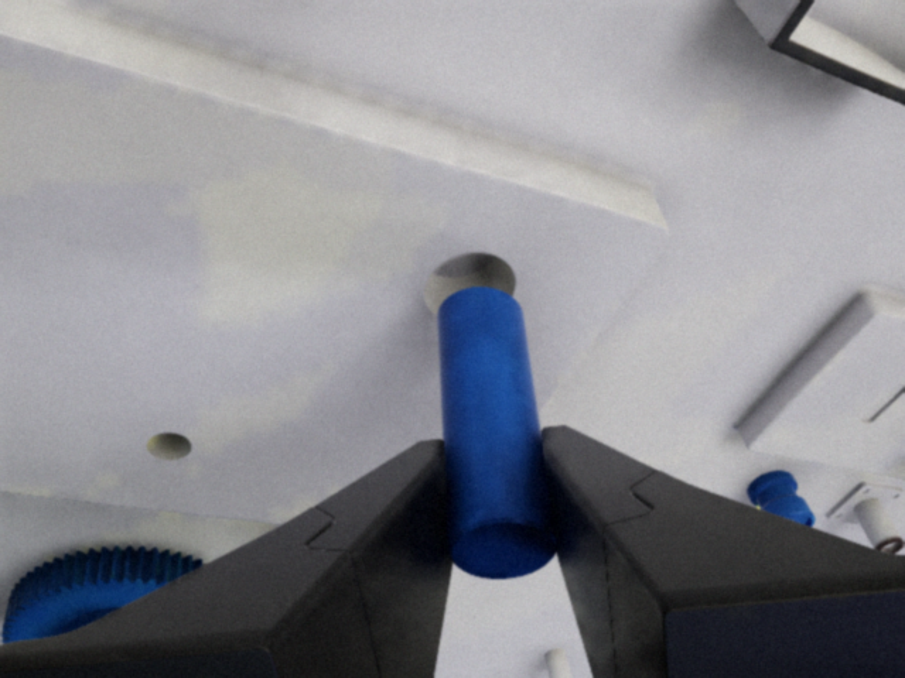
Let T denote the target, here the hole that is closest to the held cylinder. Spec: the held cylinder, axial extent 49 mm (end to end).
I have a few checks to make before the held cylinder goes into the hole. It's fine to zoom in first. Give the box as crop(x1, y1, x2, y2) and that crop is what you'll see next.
crop(270, 148, 800, 678)
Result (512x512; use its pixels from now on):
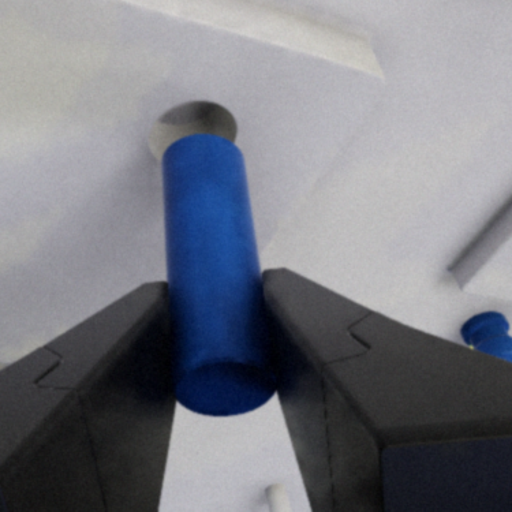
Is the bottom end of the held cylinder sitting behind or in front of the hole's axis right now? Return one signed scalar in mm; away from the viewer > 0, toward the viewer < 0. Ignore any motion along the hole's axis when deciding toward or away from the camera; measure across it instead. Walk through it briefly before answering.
Leading end at (203, 162), hole at (193, 136)
Gap along the axis ≈ 9.8 mm
Pushed straight in, it lands at (194, 128)
Its miss has a component of 7.0 px toward the viewer
Scale that way ≈ 3.79 px/mm
Offset = 7.0 / 3.79 = 1.8 mm
Answer: -1.8
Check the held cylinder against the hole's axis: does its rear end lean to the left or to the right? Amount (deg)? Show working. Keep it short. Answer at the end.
Leading end at (203, 162)
30 mm back along its center line: (214, 288)
If it were straight, that would be at (234, 286)
The difference has a component of 20.1 px to the left
At about 6.14 px/mm, that's 20.1 / 6.14 = 3.3 mm
Its rear end leans asin(3.3 / 30) = 6° that way, so its leading end points to the right
Answer: left, 6°
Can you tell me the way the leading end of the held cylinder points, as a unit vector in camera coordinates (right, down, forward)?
[-0.04, -0.70, 0.71]
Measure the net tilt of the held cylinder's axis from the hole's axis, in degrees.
6°
